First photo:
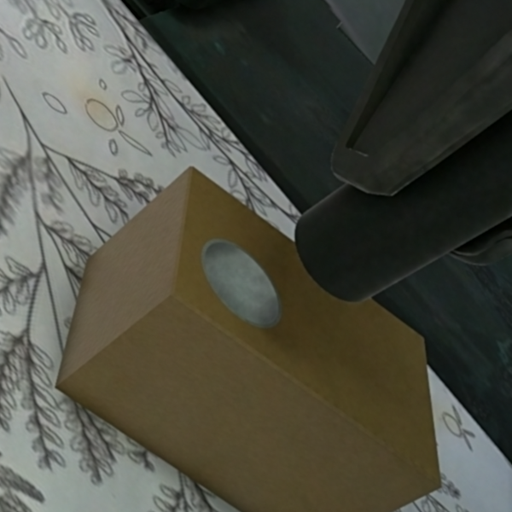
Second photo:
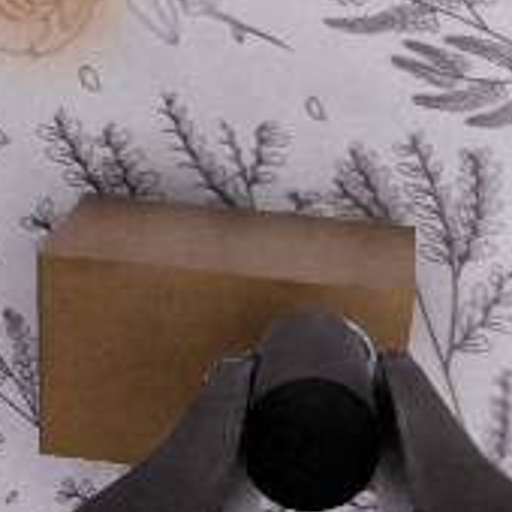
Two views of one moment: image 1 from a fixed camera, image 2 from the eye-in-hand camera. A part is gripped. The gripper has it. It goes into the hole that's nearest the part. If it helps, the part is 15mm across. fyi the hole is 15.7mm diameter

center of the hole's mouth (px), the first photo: (242, 282)
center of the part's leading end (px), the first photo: (335, 255)
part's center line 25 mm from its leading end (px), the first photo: (475, 165)
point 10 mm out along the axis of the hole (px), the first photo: (287, 247)
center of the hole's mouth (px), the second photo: (320, 365)
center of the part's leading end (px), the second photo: (310, 364)
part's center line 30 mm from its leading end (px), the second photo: (310, 430)
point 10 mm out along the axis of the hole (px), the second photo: (315, 395)
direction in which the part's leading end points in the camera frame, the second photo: [-0.05, -0.22, 0.97]
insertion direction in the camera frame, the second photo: [0.03, -0.40, 0.91]
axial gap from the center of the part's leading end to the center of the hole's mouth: 19 mm
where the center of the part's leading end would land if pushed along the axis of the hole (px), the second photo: (319, 310)
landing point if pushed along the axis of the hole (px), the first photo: (243, 322)
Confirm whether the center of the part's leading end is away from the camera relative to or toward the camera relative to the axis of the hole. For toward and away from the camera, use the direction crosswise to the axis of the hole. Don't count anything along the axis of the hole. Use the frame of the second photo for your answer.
toward
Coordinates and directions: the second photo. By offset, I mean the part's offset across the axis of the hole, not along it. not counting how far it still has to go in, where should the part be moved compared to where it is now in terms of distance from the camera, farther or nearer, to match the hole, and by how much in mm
farther, 9 mm
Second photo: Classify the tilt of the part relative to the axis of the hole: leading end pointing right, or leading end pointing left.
left
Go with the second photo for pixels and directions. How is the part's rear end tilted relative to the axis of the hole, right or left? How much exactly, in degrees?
right, 3°
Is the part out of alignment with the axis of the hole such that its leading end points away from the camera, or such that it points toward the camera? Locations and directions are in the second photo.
away
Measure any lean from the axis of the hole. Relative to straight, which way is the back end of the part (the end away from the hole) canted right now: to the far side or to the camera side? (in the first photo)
Camera side
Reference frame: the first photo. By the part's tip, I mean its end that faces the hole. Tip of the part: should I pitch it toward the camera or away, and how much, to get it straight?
Toward, 12°
